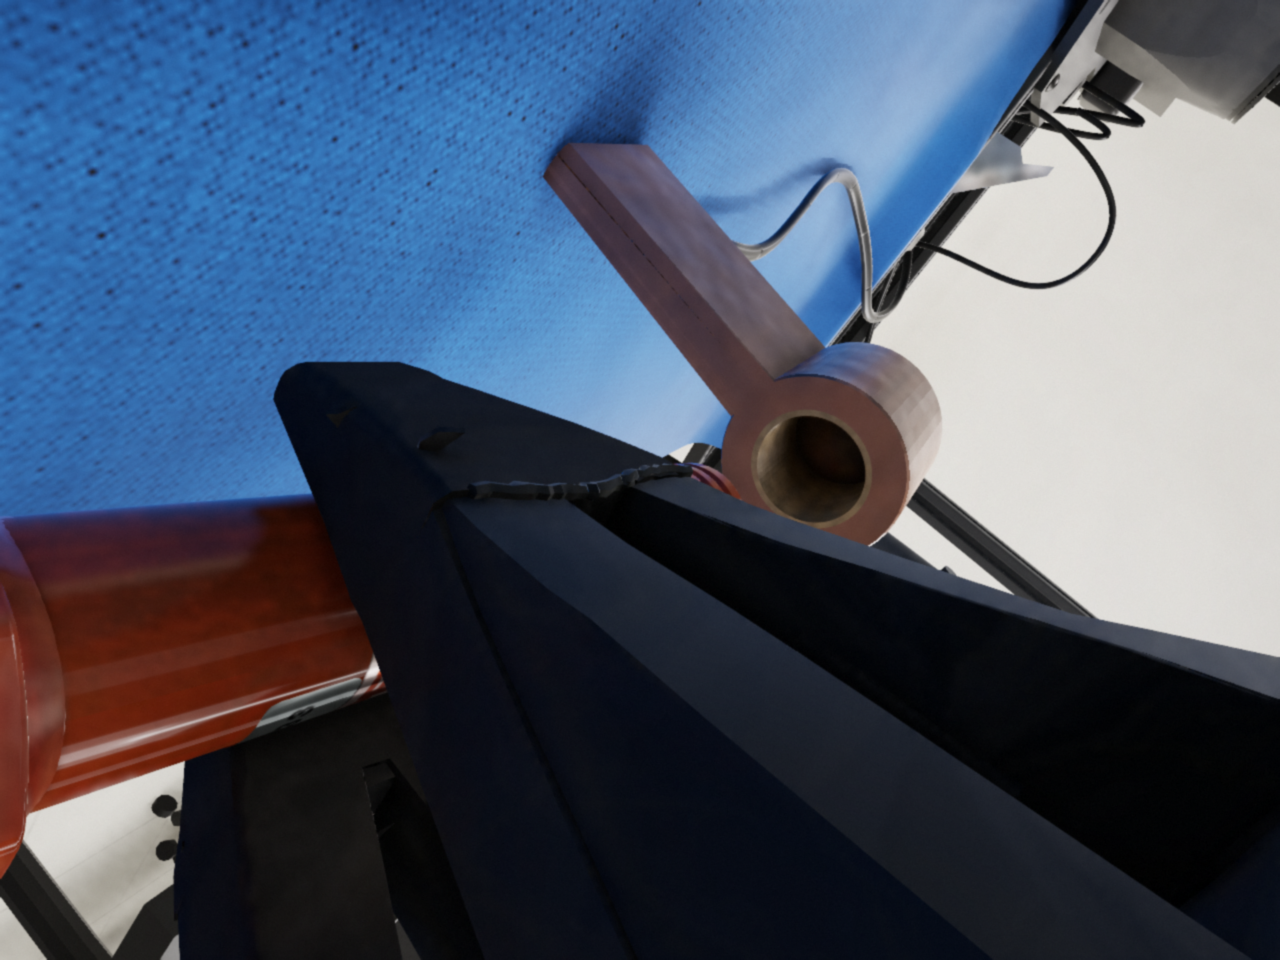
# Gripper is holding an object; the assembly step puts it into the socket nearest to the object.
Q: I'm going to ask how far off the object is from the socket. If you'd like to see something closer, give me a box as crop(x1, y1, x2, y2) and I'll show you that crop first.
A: crop(580, 320, 910, 650)
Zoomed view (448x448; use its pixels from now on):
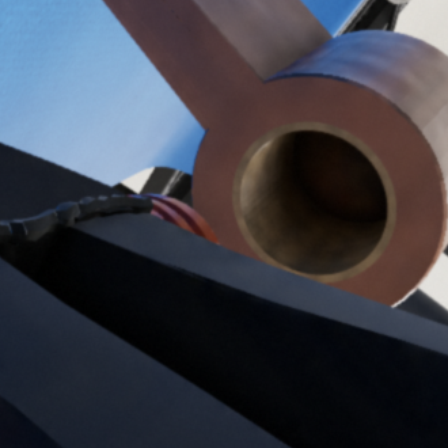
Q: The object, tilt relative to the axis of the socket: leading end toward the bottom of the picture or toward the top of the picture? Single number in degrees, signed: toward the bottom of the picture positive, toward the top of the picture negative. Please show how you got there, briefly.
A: Leading end at [155, 276]
10 mm back along its center line: [105, 286]
If it were straight, that would be at [112, 312]
The difference has a component of 23.1 px toward the top of the picture
At about 9.7 px/mm, that's 23.1 / 9.7 = 2.4 mm
Its tail end leans asin(2.4 / 10) = 14° that way, so its leading end points toward the bottom of the picture
Answer: +14
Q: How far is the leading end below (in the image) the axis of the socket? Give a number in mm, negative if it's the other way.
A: -1.4
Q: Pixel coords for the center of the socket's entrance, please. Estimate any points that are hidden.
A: [311, 203]
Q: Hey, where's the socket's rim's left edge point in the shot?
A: [240, 192]
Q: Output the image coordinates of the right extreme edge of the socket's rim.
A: [387, 215]
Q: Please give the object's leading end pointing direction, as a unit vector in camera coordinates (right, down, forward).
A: [0.52, -0.05, 0.85]
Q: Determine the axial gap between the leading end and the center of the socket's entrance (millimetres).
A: 32.9
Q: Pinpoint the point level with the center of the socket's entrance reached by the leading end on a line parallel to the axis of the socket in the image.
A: [262, 185]
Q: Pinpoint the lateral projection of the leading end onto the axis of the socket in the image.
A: [213, 300]
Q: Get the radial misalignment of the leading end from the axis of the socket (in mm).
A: 6.5
